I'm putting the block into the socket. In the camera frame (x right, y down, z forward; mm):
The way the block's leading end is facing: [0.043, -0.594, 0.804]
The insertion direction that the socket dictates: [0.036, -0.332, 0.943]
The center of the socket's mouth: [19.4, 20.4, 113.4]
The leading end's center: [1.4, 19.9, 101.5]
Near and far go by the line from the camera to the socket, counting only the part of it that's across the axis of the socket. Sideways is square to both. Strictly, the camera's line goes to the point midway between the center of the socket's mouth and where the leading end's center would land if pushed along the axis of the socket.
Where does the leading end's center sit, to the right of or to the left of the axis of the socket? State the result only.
Left
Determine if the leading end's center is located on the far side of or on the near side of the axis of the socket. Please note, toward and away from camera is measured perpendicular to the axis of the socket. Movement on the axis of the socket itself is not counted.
Near side
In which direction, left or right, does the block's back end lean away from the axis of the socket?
Left
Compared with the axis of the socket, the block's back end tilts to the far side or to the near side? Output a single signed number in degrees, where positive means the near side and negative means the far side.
-17
